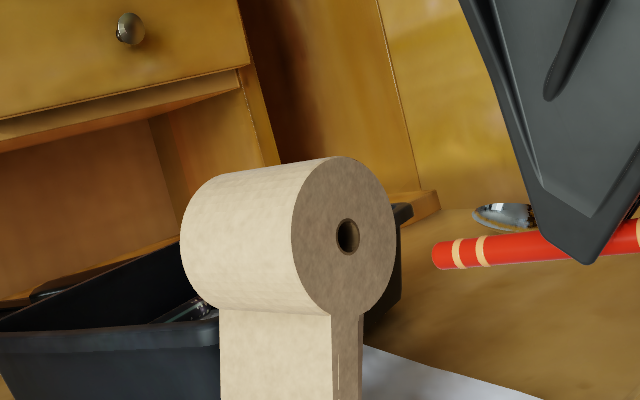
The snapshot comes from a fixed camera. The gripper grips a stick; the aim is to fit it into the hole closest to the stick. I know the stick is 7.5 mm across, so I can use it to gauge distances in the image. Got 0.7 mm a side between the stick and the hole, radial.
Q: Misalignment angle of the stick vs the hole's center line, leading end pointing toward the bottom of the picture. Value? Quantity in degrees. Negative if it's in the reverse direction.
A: 4
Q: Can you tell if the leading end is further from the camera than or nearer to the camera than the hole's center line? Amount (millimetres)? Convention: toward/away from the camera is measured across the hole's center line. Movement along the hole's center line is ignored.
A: Further, 2.7 mm
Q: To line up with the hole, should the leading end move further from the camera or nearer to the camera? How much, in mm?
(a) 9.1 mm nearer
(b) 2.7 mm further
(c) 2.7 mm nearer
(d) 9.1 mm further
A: c
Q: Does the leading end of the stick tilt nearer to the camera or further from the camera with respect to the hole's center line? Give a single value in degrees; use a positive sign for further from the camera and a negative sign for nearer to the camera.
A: 1
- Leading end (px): (437, 256)
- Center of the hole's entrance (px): (348, 236)
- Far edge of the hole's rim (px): (358, 236)
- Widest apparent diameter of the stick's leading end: 28 px
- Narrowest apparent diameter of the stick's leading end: 16 px
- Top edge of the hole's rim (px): (347, 221)
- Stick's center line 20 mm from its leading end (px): (507, 248)
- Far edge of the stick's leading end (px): (445, 255)
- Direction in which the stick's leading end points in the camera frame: [-0.71, 0.14, 0.69]
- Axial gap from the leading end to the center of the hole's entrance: 28.0 mm
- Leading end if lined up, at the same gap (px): (430, 233)
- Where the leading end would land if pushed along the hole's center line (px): (354, 257)
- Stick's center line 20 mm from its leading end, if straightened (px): (508, 254)
